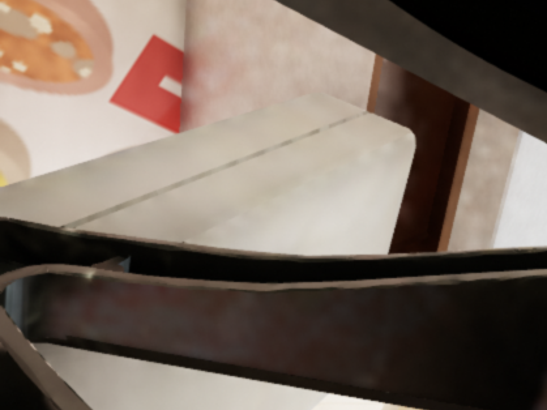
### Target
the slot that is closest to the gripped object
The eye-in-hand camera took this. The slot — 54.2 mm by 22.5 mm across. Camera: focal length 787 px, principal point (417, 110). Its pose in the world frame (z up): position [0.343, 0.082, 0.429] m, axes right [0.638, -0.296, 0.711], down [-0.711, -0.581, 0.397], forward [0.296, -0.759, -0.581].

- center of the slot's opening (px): (403, 190)
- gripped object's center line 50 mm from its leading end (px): (153, 352)
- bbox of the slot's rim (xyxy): [347, 43, 473, 329]
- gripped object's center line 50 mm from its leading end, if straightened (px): (89, 331)
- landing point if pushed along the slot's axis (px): (390, 212)
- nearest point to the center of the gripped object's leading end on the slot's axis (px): (356, 208)
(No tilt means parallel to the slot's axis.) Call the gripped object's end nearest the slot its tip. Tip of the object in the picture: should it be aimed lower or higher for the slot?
lower
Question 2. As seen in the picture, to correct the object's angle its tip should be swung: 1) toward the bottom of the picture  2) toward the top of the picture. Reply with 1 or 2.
1
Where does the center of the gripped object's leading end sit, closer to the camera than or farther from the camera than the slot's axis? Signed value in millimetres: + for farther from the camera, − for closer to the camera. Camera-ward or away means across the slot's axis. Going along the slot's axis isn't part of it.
+6.0
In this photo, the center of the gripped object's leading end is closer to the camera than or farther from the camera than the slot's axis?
farther
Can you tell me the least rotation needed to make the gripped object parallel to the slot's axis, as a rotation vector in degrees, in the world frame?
[-10, -13, 6]
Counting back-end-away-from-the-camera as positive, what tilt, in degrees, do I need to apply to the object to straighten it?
16 degrees
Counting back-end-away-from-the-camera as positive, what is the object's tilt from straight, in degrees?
-16 degrees
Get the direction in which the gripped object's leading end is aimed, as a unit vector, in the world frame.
[0.68, -0.68, -0.28]
